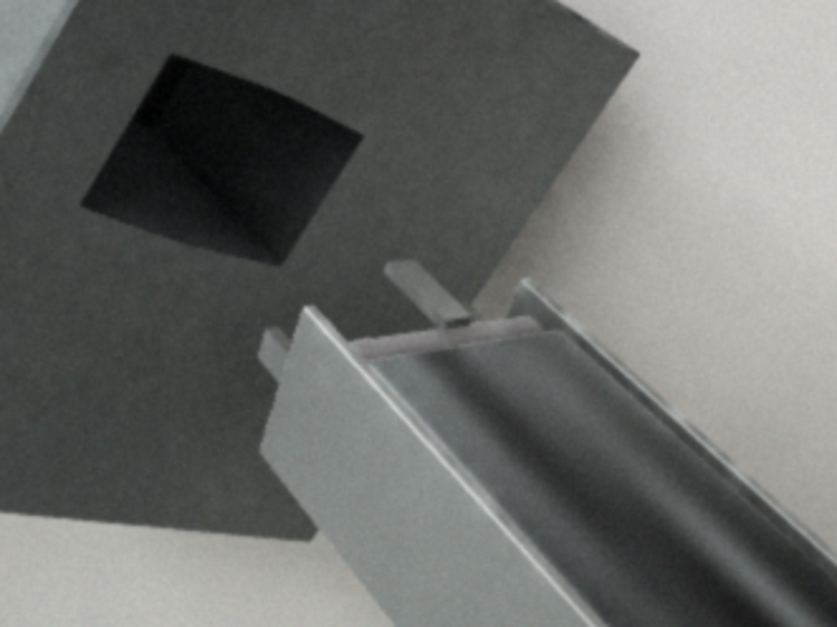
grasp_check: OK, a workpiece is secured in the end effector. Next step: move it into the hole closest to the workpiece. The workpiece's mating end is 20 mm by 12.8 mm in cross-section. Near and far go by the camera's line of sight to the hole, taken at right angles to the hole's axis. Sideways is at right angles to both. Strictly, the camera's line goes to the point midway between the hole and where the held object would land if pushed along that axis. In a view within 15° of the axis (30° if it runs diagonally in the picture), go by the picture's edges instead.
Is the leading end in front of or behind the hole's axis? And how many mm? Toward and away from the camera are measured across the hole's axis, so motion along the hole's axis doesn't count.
behind, 3.4 mm
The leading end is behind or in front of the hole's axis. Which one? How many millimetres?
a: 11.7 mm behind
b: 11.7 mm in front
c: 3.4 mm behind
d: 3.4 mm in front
c
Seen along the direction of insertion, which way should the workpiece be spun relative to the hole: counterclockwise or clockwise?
It should be spun clockwise.
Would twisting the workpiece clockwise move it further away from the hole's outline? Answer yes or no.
No
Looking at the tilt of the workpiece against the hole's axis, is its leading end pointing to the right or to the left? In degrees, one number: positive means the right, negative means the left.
0
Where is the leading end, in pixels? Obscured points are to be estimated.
[367, 327]
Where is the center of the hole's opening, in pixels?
[230, 168]
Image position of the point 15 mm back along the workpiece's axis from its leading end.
[492, 461]
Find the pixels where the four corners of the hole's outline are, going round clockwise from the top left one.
[174, 47], [368, 131], [277, 271], [75, 211]
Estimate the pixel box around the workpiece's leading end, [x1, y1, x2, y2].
[257, 252, 466, 400]
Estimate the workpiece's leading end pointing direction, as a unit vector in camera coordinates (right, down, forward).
[-0.55, -0.51, 0.66]
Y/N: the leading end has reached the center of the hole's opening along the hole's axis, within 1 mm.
no
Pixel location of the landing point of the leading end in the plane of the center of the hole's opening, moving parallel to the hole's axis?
[244, 198]
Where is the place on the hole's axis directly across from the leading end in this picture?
[354, 298]
